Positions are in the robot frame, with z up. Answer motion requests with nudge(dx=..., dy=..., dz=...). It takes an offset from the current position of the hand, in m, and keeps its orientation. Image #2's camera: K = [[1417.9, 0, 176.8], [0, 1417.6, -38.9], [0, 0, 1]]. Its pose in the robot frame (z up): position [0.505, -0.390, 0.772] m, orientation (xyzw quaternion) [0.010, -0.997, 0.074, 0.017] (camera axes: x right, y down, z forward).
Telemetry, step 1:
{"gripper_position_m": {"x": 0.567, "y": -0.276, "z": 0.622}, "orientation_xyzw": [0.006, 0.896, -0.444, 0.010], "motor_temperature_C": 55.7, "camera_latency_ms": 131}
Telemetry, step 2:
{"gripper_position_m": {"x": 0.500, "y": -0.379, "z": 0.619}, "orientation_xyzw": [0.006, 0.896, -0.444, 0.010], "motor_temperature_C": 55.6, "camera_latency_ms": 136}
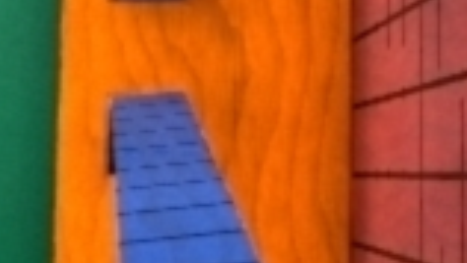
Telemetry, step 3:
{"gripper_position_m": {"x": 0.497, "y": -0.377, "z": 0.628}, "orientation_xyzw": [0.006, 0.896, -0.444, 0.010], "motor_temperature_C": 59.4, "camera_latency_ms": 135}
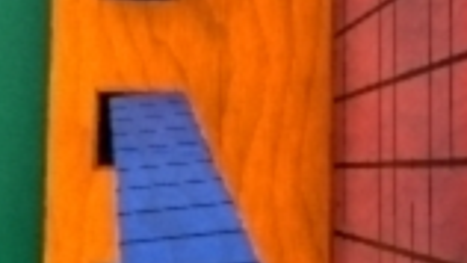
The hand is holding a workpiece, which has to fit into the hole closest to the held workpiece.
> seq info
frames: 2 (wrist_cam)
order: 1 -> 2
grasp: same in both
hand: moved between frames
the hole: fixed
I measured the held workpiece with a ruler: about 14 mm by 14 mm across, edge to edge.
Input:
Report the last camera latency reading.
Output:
135 ms
